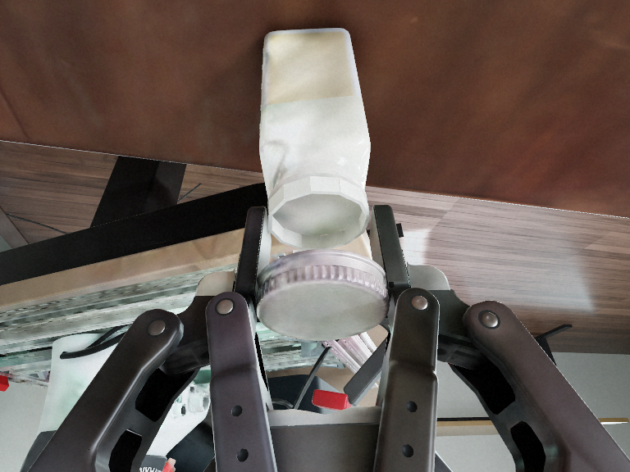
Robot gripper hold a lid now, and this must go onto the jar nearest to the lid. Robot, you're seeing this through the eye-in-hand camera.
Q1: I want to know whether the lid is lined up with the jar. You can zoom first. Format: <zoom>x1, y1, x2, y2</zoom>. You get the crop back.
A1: <zoom>220, 140, 420, 340</zoom>
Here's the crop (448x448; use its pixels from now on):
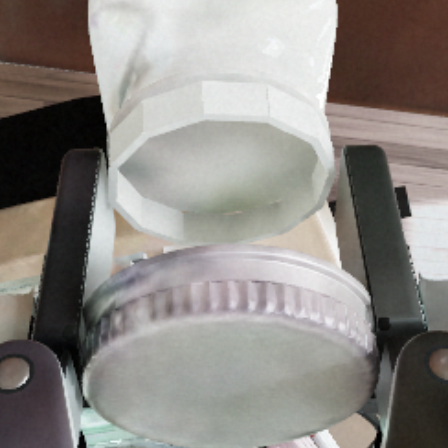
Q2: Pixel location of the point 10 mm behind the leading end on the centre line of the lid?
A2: [230, 390]
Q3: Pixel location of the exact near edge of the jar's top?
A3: [216, 113]
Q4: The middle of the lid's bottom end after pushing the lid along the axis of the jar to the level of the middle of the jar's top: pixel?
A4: [219, 189]
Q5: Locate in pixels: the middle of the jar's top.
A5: [221, 188]
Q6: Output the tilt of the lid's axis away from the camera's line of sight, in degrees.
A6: 59.4 degrees
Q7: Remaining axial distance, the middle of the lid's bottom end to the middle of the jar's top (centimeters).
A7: 2.59 cm
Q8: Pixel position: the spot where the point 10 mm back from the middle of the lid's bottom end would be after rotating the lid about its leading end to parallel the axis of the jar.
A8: [230, 393]
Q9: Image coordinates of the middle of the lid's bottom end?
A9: [227, 329]
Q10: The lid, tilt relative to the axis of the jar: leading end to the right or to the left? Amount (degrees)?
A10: right, 0.4 degrees
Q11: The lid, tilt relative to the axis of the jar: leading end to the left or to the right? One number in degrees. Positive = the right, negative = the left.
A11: 0.4
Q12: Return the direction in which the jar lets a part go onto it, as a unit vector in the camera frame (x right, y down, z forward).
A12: [-0.04, -0.83, 0.55]
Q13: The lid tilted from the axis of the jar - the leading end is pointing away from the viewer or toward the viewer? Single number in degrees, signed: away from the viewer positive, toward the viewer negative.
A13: 5.2
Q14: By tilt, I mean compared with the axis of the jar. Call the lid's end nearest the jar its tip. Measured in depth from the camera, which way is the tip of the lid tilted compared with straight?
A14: Away from the camera
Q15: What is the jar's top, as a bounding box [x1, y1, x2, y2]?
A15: [107, 113, 334, 247]
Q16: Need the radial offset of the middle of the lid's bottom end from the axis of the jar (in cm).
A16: 0.04 cm
